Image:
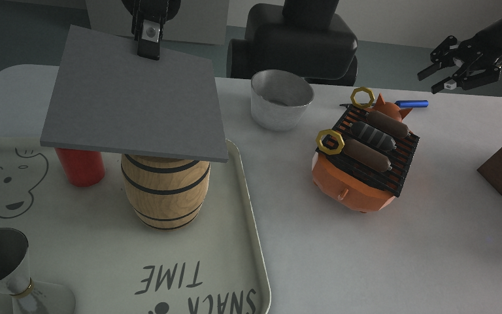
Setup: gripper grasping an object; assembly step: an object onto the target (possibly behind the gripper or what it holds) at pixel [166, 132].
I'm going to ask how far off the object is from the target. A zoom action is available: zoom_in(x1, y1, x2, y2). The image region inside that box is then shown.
zoom_in(50, 0, 310, 260)
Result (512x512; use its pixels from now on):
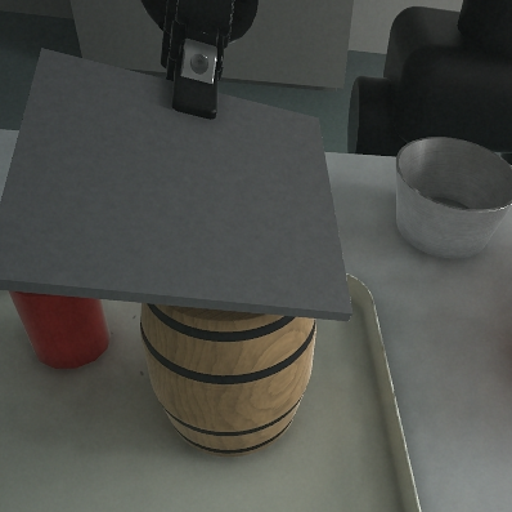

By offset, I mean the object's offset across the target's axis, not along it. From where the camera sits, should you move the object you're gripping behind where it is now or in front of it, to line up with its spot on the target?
In front

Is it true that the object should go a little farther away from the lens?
No

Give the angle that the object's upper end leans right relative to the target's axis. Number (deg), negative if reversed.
+13

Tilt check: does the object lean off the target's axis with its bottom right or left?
Left

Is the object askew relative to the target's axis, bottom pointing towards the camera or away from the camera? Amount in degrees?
Away, 8 degrees

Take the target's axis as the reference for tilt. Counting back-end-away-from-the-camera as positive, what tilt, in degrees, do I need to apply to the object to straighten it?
8 degrees

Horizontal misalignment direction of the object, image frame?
left
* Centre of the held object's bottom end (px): (190, 187)
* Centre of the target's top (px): (229, 262)
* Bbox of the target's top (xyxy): [143, 212, 309, 321]
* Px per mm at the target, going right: 2.1
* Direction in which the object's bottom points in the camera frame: [-0.41, 0.57, 0.71]
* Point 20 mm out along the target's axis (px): (228, 230)
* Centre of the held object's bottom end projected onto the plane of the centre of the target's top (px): (195, 232)
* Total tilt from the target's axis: 15 degrees
